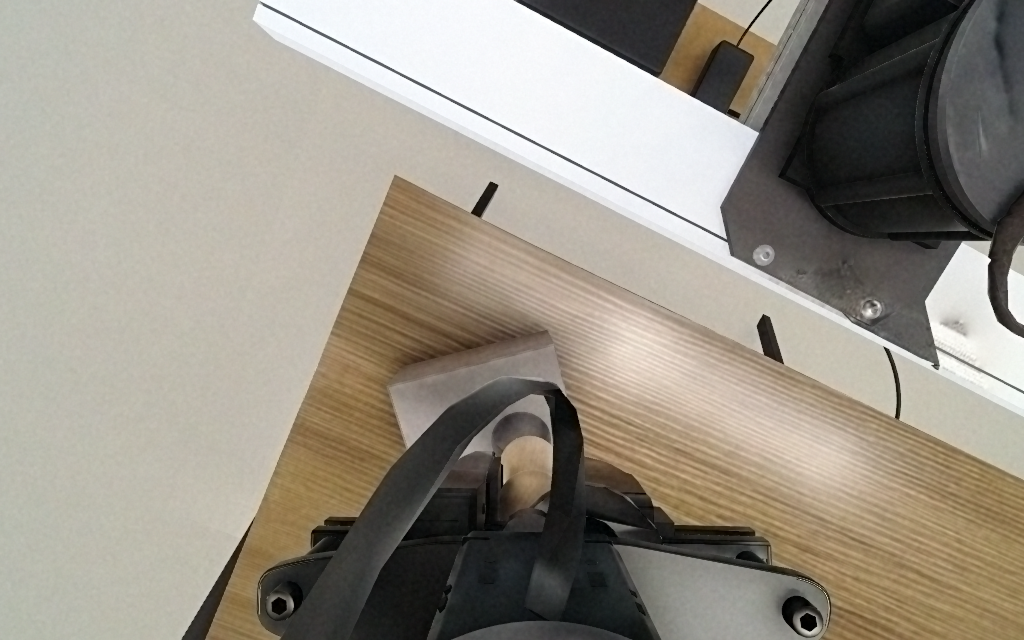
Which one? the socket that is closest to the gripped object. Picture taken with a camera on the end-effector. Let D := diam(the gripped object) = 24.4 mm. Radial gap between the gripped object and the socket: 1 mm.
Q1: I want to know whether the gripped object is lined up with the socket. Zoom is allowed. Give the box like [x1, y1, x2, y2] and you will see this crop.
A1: [400, 380, 640, 620]
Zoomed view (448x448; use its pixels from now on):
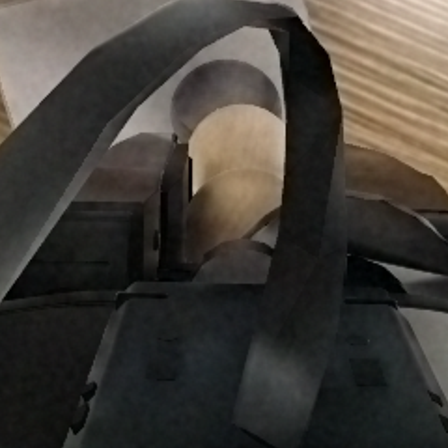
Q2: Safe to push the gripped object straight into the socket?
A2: Not yet. Swing the gripped object's tail end 16° to the far side, pivoting on its leading end. Shift the gripped object 2.5 mm left and 3.8 mm to the near side. Then slide it straight in.
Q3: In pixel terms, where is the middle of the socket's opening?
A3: (226, 112)
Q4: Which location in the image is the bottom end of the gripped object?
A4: (241, 161)
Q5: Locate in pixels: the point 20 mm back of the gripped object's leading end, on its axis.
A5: (243, 185)
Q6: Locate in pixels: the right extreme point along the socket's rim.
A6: (281, 106)
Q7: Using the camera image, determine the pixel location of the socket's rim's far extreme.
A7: (231, 163)
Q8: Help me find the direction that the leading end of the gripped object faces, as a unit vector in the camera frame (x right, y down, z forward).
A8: [0.03, 0.10, 0.99]
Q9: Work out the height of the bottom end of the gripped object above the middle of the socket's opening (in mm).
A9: 16.6
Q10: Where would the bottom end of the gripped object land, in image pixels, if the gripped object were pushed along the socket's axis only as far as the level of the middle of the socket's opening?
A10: (237, 126)
